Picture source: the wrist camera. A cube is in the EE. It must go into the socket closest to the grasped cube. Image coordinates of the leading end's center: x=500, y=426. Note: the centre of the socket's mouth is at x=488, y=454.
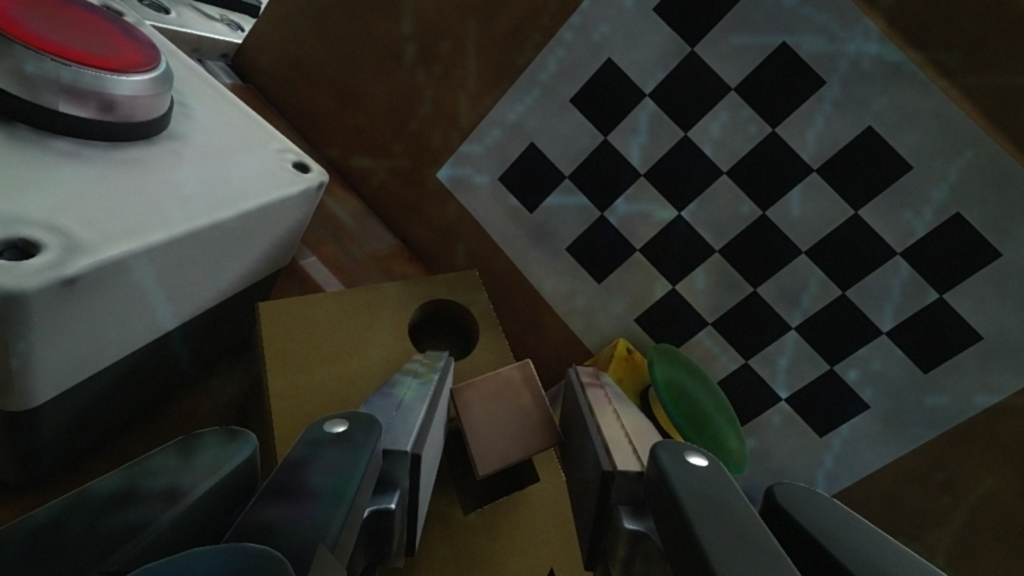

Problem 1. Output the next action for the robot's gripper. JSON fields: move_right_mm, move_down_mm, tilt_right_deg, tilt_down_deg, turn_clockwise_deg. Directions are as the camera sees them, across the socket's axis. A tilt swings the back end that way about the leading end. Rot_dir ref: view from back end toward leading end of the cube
{"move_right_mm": -1.8, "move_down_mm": 6.3, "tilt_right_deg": 13, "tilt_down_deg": -8, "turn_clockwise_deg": 0}
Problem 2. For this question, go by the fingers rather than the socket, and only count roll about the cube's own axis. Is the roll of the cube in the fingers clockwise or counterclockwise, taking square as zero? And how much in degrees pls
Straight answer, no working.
26° counterclockwise
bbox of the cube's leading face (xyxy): [452, 378, 549, 480]
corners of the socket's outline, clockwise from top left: x=436, y=427, x=509, y=402, x=540, y=481, x=463, y=517
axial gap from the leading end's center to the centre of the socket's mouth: 3.9 mm
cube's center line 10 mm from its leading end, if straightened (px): x=512, y=415
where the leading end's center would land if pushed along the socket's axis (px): x=496, y=430
